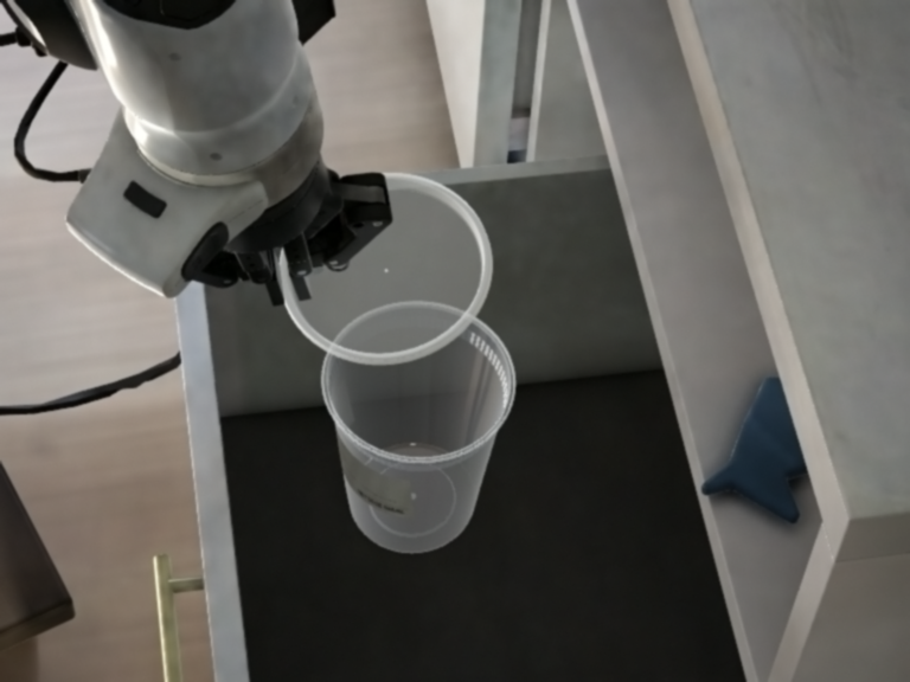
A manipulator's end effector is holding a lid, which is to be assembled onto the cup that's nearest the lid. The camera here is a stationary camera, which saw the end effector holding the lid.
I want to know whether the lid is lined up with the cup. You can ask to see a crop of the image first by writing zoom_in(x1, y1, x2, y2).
zoom_in(180, 170, 690, 680)
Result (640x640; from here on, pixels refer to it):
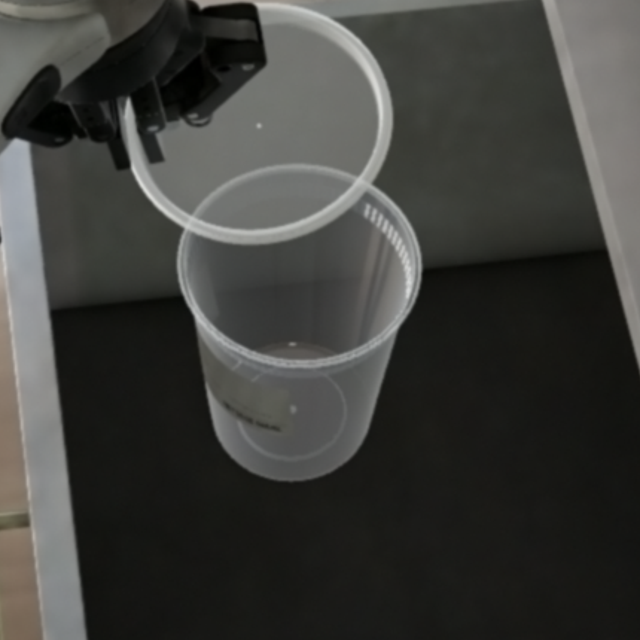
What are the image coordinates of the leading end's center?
(258, 125)
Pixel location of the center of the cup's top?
(299, 262)
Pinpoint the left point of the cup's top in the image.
(176, 257)
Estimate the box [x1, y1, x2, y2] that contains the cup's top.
[177, 163, 421, 365]
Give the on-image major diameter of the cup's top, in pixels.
245
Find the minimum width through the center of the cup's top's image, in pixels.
201
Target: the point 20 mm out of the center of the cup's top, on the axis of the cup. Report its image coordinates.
(300, 238)
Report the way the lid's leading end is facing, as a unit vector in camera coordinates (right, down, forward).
[0.08, 0.42, 0.91]
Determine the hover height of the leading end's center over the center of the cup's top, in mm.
112.1
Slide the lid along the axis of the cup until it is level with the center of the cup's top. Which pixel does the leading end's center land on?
(255, 268)
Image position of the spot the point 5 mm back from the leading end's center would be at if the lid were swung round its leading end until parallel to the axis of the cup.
(259, 118)
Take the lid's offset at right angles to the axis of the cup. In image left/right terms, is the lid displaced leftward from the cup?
Yes
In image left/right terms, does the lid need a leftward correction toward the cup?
No
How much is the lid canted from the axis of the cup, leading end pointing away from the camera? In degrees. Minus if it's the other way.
11
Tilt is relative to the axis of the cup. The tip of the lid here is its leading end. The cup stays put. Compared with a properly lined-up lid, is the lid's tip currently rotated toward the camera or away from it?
The tip is rotated 11° away from the camera.
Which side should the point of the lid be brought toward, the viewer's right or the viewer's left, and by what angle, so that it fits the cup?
The viewer's left, 7°
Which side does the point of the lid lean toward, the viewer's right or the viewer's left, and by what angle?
The viewer's right, 7°
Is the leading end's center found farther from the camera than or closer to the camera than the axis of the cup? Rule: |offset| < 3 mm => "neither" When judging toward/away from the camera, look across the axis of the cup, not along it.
closer
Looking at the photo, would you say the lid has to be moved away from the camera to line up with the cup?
Yes
